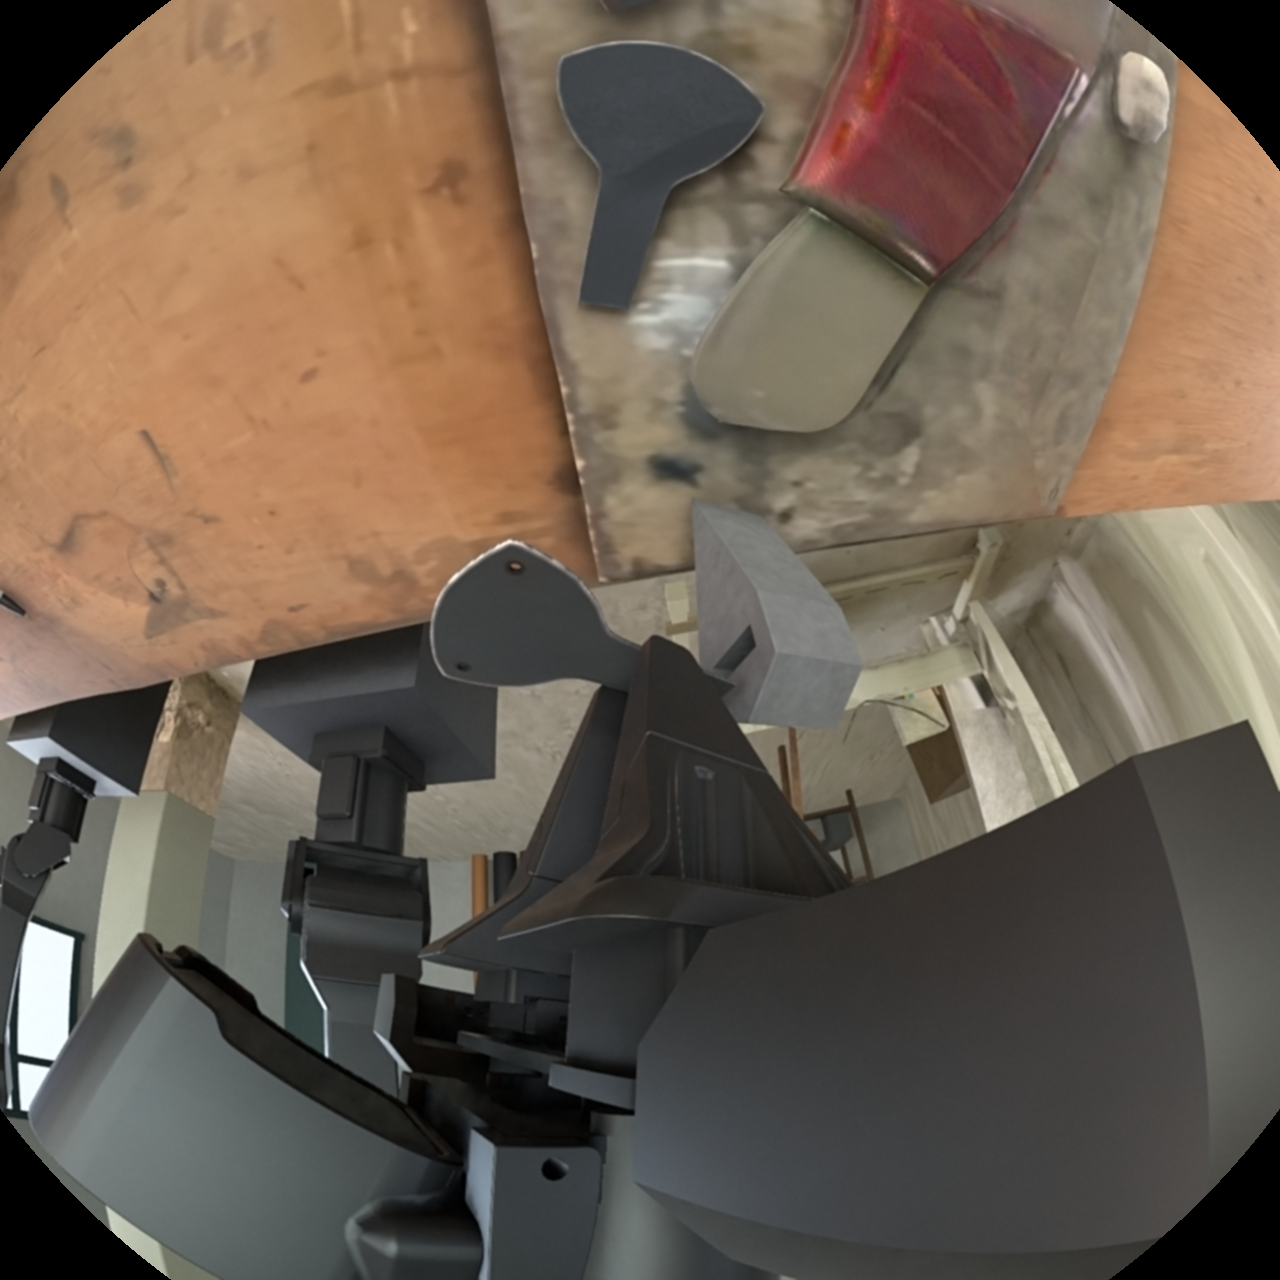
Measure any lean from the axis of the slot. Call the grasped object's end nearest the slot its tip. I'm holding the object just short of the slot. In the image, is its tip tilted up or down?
Down
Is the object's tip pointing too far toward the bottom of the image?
Yes
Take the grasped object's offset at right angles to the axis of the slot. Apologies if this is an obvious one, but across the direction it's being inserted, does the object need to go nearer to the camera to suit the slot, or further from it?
further
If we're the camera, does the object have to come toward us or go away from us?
away from us
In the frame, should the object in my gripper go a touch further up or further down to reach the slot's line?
up
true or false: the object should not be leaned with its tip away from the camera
true
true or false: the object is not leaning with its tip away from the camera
false
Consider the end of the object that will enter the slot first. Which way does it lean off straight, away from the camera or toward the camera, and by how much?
Away from the camera, 3.6°
